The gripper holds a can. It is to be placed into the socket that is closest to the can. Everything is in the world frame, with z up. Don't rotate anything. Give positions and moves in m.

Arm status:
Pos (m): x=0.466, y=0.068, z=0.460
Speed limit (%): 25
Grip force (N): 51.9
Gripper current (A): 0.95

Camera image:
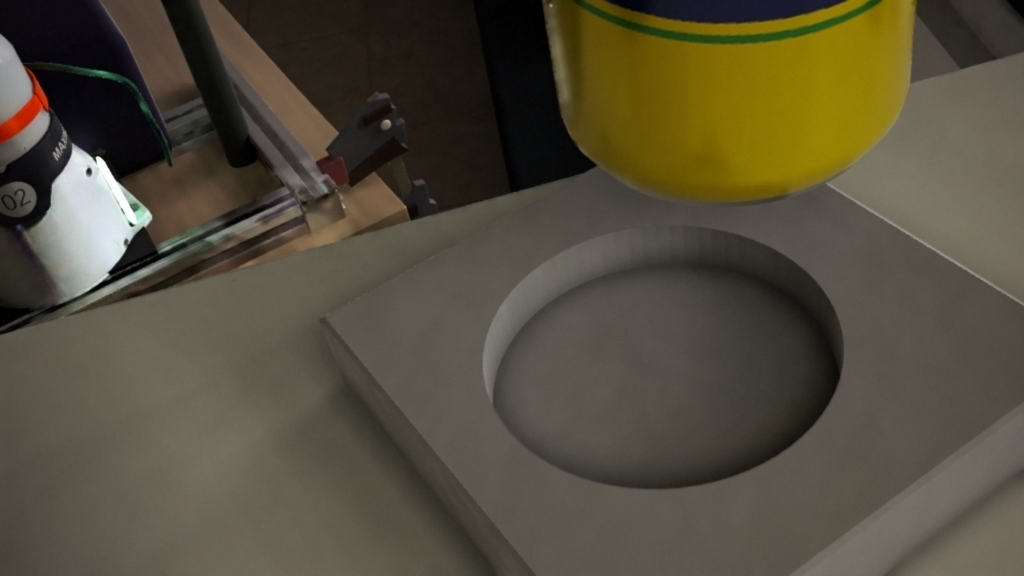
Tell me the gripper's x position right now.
0.466
